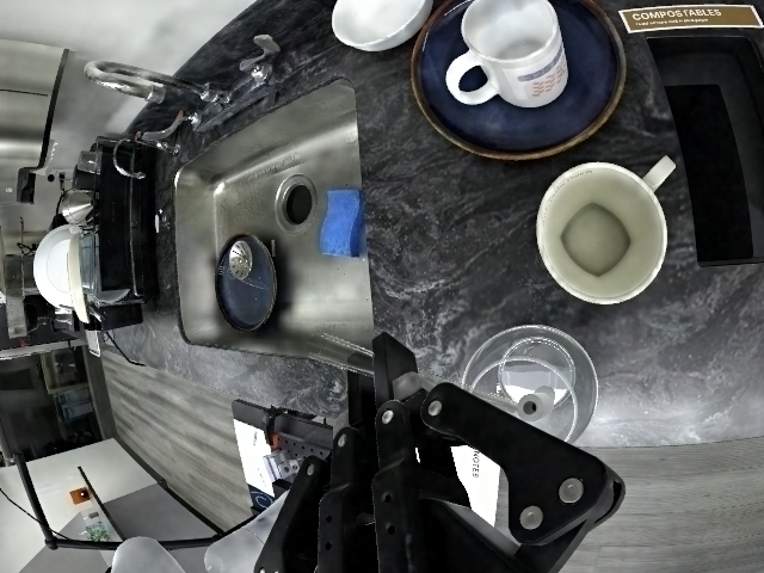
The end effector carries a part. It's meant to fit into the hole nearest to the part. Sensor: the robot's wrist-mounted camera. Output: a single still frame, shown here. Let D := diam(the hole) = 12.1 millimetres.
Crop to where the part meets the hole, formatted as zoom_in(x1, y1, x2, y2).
zoom_in(440, 340, 560, 460)
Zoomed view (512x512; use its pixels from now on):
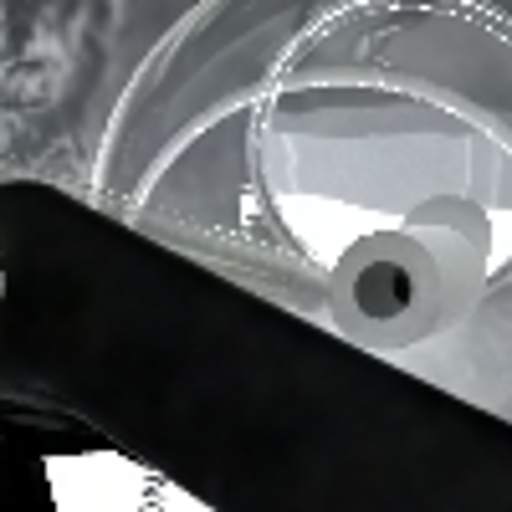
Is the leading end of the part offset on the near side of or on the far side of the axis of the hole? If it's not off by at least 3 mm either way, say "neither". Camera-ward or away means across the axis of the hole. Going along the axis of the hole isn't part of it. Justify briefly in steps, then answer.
Leading end at [309, 285], hole at [382, 290]
Gap along the axis ≈ 19.0 mm
Pushed straight in, it lands at [340, 281]
Its miss has a component of 41.2 px to the far side
Scale that way ≈ 4.7 px/mm
Offset = 41.2 / 4.7 = 8.8 mm
Answer: far side
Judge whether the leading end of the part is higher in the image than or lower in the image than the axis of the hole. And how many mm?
3.4 mm higher
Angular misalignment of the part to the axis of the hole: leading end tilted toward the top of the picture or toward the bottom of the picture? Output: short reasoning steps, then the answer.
Leading end at [309, 285]
50 mm back along its center line: [214, 259]
If it were straight, that would be at [210, 300]
The difference has a component of 39.8 px toward the top of the picture
At about 6.04 px/mm, that's 39.8 / 6.04 = 6.6 mm
Its back end leans asin(6.6 / 50) = 8° that way, so its leading end points toward the bottom of the picture
Answer: down
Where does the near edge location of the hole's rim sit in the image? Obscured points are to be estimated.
[411, 285]
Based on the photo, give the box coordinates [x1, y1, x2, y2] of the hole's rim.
[354, 260, 411, 320]
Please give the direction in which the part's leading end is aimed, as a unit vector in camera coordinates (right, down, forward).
[0.62, 0.37, 0.69]
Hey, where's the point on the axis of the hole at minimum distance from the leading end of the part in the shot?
[355, 296]
